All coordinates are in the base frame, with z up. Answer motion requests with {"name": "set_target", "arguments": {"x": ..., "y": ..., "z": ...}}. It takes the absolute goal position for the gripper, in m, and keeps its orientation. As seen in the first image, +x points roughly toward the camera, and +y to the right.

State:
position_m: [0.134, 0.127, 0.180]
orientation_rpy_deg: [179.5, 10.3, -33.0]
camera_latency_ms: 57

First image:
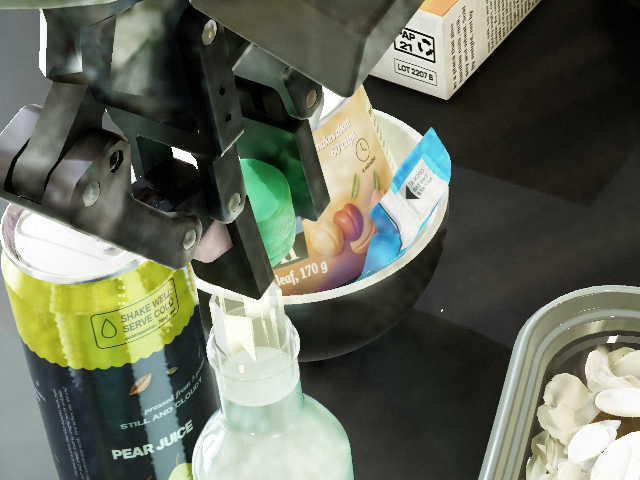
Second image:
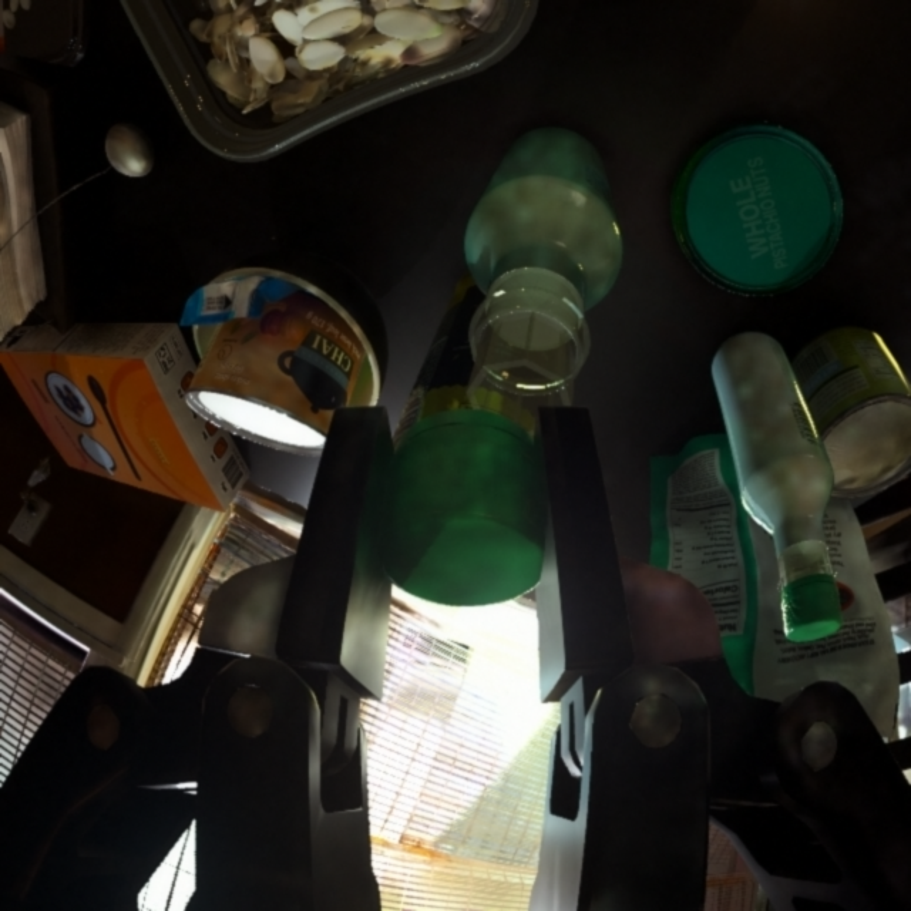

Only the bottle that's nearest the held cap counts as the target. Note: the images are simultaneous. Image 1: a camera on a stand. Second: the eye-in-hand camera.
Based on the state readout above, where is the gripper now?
[0.134, 0.127, 0.180]
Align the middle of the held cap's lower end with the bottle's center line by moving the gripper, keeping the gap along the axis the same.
{"name": "set_target", "arguments": {"x": 0.139, "y": 0.123, "z": 0.180}}
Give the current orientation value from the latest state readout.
[179.5, 10.3, -33.0]
